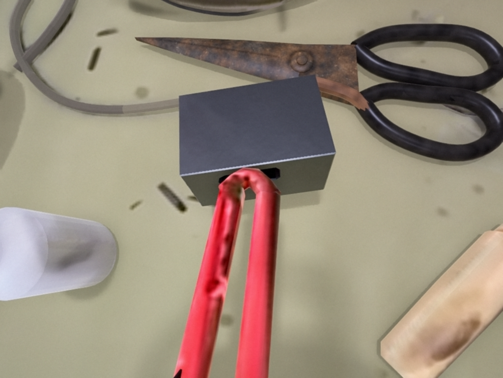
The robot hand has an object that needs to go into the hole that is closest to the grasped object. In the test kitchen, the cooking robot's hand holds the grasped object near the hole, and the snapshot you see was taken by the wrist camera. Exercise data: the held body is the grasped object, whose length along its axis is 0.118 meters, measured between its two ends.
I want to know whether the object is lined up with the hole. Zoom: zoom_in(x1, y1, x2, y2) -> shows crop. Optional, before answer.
zoom_in(110, 88, 400, 378)
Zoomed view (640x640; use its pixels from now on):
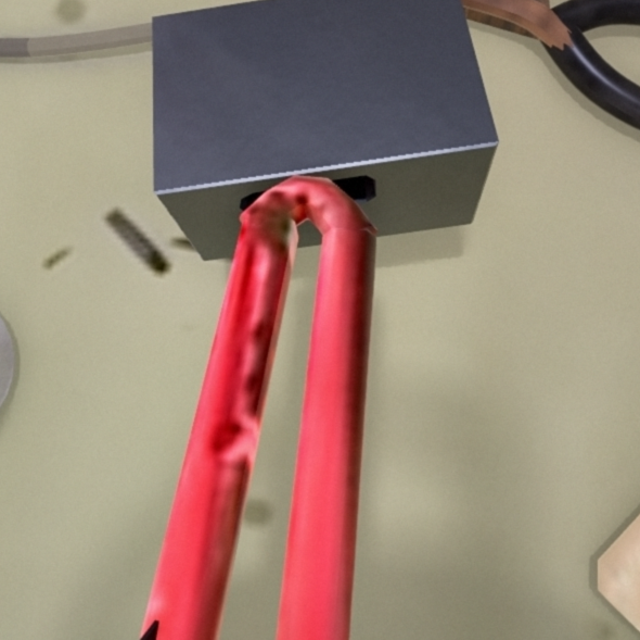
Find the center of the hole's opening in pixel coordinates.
x=307, y=197
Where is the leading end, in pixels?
x=313, y=180
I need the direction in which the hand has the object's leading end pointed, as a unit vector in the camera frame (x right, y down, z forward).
[0.14, -0.87, 0.47]
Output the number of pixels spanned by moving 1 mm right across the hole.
5.7
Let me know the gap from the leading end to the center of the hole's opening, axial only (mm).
1
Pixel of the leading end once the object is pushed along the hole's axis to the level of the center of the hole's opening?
x=312, y=172
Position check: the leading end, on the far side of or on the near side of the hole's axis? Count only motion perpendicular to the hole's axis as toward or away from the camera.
Near side
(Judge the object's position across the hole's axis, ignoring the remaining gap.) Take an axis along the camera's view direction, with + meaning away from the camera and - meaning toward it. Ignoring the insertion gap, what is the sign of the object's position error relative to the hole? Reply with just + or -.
-
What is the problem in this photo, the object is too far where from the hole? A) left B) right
B
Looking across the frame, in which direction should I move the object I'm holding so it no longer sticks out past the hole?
To the left.
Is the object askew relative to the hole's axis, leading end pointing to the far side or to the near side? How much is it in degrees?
4.9° to the far side
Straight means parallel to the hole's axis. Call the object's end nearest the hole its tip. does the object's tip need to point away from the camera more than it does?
no
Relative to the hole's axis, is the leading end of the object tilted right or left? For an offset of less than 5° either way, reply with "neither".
Right
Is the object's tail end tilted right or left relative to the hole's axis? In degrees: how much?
14.1° left
